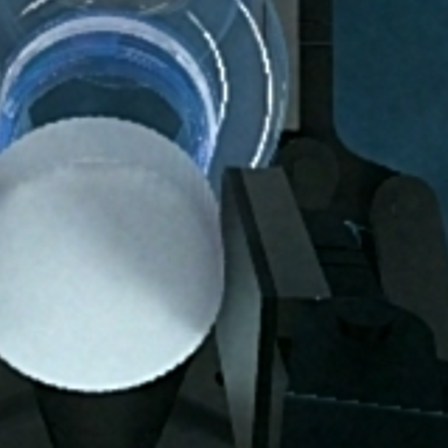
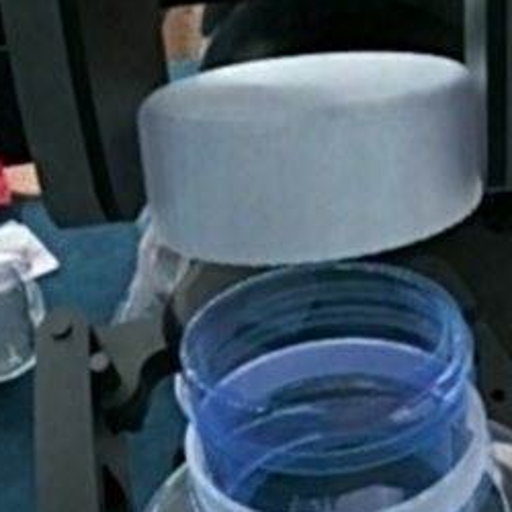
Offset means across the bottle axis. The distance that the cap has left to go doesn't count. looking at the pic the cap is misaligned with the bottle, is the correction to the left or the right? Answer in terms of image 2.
to the left
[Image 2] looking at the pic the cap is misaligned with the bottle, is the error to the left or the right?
to the right
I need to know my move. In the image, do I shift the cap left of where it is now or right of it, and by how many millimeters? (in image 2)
Left of it, 1 mm
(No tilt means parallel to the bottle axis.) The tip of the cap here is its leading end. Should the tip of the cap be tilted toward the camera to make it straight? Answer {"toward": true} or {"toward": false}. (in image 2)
{"toward": false}
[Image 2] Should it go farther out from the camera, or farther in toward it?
Farther in toward the camera, 5 mm.
